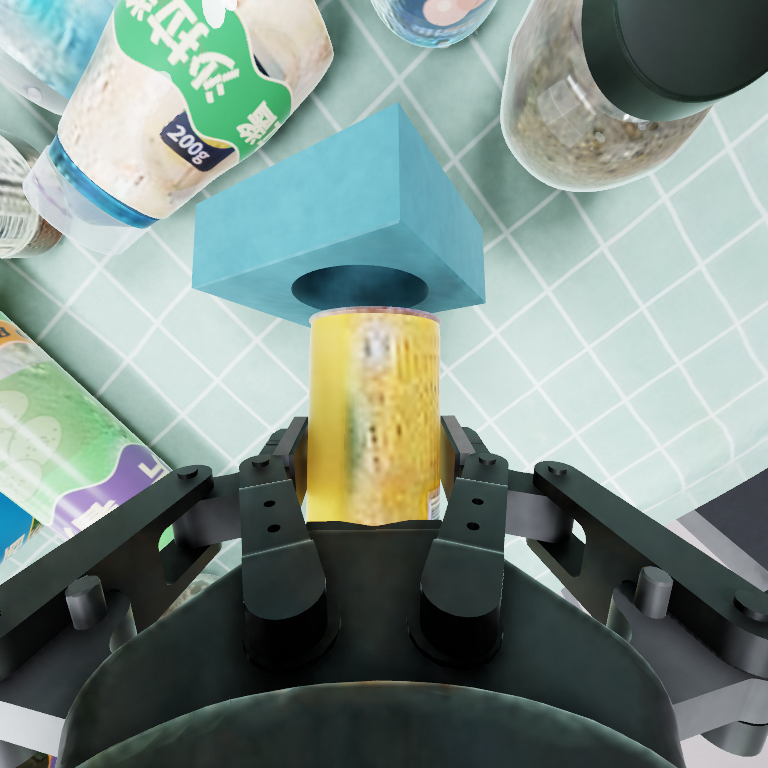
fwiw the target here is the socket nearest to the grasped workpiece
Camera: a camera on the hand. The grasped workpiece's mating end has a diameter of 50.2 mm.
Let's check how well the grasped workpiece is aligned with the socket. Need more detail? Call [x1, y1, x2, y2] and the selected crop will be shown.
[160, 190, 570, 600]
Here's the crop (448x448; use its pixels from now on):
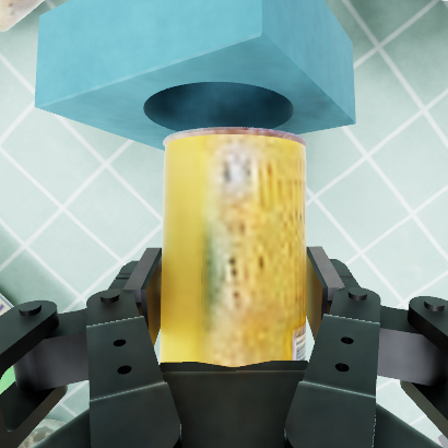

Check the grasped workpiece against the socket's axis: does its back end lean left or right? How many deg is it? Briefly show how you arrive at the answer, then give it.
Leading end at (235, 142)
50 mm back along its center line: (234, 285)
If it were straight, that would be at (236, 286)
The difference has a component of 2.3 px left
At about 2.91 px/mm, that's 2.3 / 2.91 = 0.8 mm
Its back end leans asin(0.8 / 50) = 1° that way, so its leading end points right
Answer: left, 1°

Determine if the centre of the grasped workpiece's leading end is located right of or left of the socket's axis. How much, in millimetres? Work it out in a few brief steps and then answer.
Leading end at (235, 142), socket at (219, 113)
Gap along the axis ≈ 10.2 mm
Pushed straight in, it lands at (235, 115)
Its miss has a component of 15.8 px right
Scale that way ≈ 2.83 px/mm
Offset = 15.8 / 2.83 = 5.6 mm
Answer: right, 5.6 mm

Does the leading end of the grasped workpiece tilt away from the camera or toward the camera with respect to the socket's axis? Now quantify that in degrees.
toward, 6°
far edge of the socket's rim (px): (220, 136)
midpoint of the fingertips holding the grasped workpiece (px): (235, 275)
